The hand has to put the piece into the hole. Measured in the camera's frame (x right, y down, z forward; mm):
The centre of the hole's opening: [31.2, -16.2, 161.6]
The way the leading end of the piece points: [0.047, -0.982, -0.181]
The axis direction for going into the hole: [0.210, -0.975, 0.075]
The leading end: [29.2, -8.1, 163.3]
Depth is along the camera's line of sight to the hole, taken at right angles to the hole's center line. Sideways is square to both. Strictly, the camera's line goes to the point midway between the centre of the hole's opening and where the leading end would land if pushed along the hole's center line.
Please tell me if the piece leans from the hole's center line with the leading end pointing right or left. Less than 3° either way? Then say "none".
left
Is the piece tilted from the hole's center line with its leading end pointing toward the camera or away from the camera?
toward
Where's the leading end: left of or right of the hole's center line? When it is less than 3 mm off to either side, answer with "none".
none
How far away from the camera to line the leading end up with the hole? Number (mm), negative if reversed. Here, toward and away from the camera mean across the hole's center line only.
-2.2
